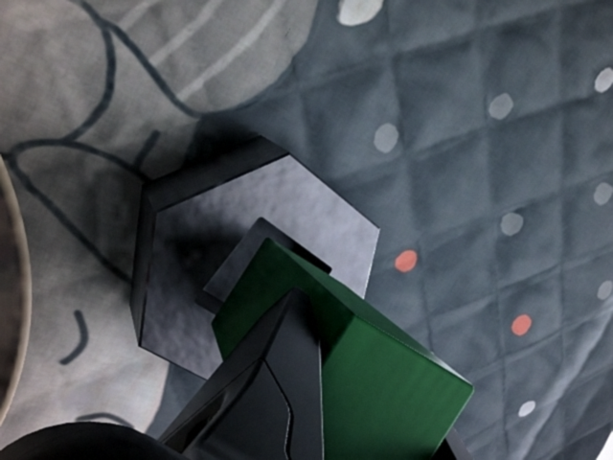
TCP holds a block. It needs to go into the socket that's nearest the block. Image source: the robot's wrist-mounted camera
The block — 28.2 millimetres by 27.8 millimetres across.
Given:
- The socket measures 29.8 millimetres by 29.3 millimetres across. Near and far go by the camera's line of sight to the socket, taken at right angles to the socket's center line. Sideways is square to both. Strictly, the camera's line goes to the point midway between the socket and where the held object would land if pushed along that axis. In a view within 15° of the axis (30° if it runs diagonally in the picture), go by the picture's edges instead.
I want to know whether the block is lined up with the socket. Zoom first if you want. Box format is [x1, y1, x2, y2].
[70, 110, 420, 460]
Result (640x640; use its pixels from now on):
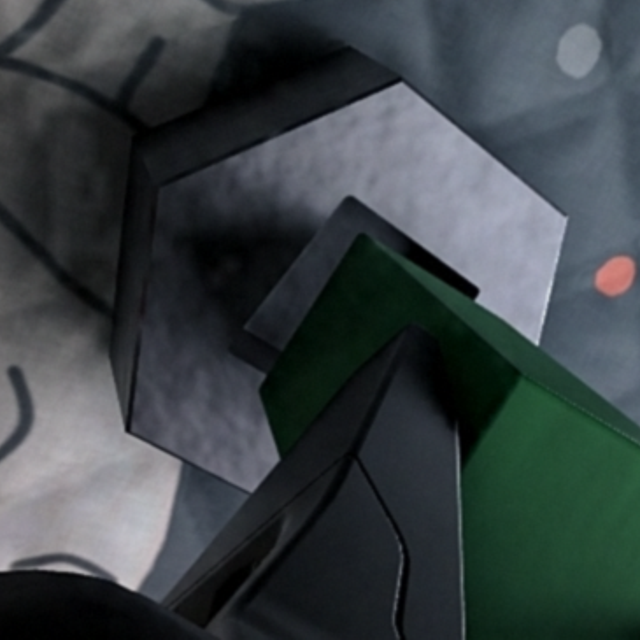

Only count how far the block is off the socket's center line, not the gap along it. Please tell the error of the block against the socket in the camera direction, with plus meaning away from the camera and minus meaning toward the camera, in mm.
+4 mm

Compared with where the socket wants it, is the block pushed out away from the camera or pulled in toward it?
Pushed out

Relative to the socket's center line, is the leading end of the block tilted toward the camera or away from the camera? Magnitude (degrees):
11.7° away

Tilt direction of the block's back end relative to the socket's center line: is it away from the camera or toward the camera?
Toward

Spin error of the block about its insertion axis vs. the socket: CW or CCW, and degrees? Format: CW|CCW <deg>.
CCW 4.1

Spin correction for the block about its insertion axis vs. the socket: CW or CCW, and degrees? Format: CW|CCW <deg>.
CW 4.1

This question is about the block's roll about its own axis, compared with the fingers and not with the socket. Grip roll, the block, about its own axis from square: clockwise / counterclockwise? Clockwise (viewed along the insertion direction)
Counterclockwise

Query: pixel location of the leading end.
(383, 354)

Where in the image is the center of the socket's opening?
(359, 319)

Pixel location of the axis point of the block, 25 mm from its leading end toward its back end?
(426, 411)

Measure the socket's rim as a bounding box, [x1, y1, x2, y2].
[225, 192, 482, 434]

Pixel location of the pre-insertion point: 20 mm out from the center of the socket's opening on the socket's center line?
(403, 378)

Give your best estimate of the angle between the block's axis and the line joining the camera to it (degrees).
21.3

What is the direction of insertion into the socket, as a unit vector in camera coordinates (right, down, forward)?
[-0.37, -0.32, 0.87]

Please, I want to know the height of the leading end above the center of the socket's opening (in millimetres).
6

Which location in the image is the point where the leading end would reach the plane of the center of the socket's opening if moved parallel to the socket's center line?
(370, 336)
